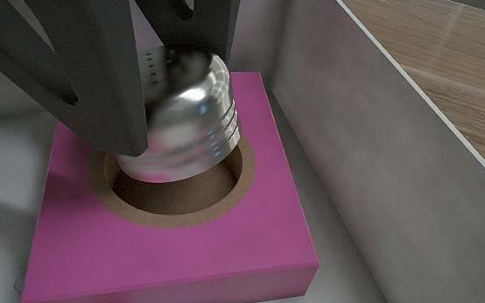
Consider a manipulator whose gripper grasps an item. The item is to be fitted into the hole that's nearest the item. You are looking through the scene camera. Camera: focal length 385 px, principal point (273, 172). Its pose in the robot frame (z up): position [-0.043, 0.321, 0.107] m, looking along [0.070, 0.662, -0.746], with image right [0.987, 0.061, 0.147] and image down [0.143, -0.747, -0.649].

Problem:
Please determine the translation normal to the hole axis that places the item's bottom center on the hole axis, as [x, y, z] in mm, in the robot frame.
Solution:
[-1.2, -1.5, 0.0]

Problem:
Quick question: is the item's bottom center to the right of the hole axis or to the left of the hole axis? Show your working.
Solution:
Bottom at (180, 139), hole at (175, 159)
Gap along the axis ≈ 6.7 mm
Pushed straight in, it lands at (181, 156)
Its miss has a component of 5.6 px to the right
Scale that way ≈ 3.7 px/mm
Offset = 5.6 / 3.7 = 1.5 mm
Final answer: right

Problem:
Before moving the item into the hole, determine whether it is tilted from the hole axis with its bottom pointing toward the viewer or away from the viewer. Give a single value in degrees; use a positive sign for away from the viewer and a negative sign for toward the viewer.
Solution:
-10

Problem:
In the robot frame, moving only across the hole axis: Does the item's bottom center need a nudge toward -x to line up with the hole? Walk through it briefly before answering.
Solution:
Move to the right ≈ -1.5 mm, along [0.97, 0.25, 0.00]
Move away from the viewer ≈ -1.1 mm, along [-0.25, 0.97, 0.00]
x: -1.5 × 0.97 + -1.1 × -0.25 = -1.2 mm
Final answer: yes

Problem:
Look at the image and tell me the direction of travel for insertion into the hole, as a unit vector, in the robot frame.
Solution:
[0.00, 0.00, -1.00]

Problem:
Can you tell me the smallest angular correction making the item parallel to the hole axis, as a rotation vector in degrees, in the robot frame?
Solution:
[5, 17, 0]

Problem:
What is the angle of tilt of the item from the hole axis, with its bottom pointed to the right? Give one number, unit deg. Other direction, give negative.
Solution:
15

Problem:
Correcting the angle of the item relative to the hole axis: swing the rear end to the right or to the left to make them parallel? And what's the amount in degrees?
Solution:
right, 15°
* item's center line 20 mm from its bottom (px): (153, 71)
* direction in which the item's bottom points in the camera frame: [0.15, 0.73, 0.67]
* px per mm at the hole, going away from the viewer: 2.7
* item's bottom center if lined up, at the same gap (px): (174, 142)
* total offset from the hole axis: 1.9 mm
